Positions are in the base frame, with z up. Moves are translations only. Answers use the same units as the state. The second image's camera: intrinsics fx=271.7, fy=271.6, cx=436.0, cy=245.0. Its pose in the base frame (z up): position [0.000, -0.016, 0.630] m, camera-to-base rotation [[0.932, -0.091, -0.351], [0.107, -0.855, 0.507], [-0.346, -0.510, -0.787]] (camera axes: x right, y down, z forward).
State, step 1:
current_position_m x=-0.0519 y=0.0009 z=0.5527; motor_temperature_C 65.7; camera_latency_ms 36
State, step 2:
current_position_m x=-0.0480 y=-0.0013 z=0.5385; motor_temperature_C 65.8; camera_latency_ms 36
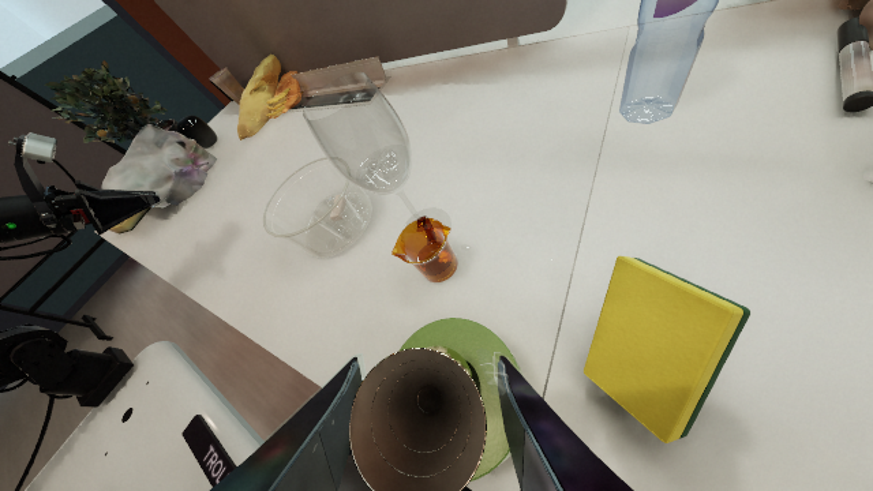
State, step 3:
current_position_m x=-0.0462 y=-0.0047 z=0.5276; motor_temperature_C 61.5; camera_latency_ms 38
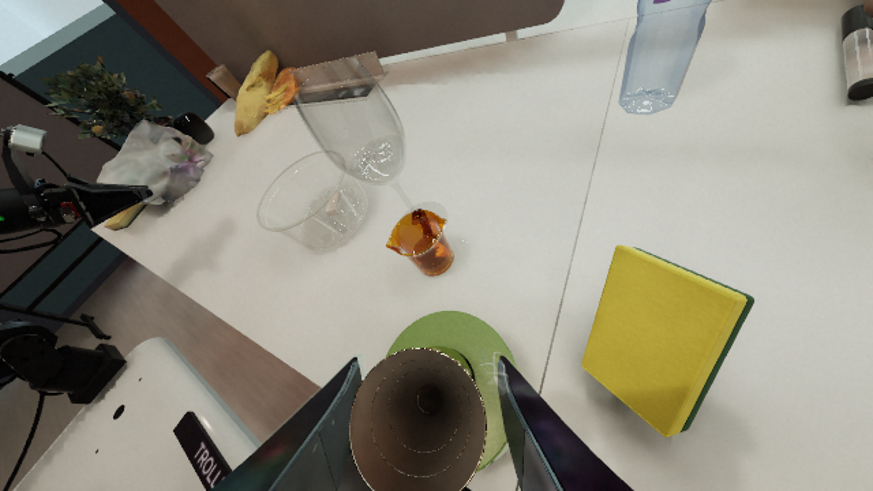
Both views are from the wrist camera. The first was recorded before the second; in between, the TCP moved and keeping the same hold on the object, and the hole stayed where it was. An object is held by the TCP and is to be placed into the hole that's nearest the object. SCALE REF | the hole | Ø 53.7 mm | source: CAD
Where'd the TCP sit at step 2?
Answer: x=-0.0480 y=-0.0013 z=0.5385
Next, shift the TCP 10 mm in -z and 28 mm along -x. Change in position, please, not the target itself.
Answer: x=-0.0280 y=0.0000 z=-0.0100
